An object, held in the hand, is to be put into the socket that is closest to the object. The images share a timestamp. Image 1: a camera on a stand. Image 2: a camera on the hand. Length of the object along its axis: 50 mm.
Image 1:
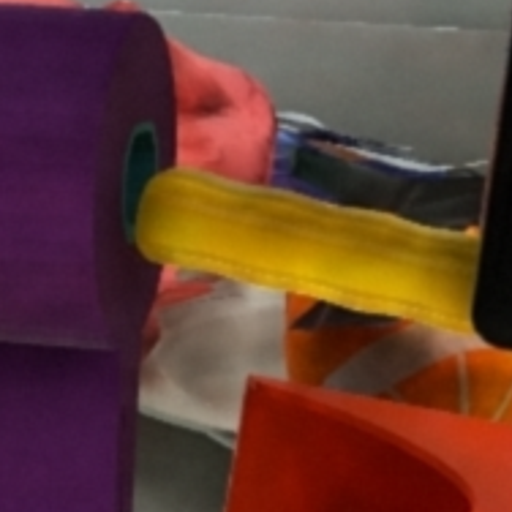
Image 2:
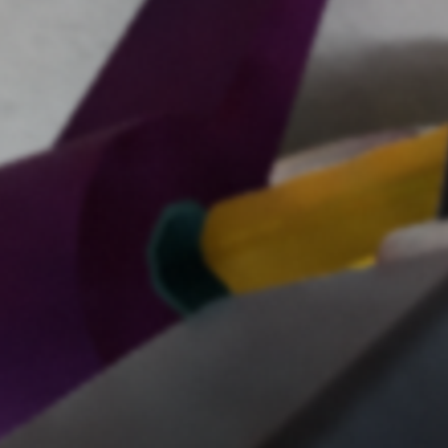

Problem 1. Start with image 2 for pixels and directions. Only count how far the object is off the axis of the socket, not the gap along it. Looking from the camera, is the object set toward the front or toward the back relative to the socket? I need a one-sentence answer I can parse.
It is set toward the back.
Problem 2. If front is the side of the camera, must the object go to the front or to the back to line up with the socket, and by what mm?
To the front, 4 mm.
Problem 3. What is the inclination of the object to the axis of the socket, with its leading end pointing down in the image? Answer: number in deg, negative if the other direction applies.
4
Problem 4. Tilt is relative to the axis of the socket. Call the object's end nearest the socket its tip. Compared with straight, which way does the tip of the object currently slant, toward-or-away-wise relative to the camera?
Toward the camera
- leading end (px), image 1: (147, 207)
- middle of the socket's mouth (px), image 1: (141, 181)
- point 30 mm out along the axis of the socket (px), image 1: (397, 199)
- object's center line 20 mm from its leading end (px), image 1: (315, 247)
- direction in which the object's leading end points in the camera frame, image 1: [-0.97, -0.23, 0.08]
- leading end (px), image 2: (223, 254)
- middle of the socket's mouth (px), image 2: (196, 263)
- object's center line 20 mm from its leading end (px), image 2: (355, 210)
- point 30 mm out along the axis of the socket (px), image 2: (387, 217)
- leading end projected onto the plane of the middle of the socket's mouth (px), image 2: (214, 256)
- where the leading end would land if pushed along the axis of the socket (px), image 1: (135, 206)
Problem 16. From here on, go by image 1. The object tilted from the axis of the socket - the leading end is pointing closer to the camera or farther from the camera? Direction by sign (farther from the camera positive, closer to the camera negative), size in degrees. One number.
2
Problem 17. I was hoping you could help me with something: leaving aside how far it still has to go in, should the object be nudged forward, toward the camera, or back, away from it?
back
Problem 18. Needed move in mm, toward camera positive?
-2 mm
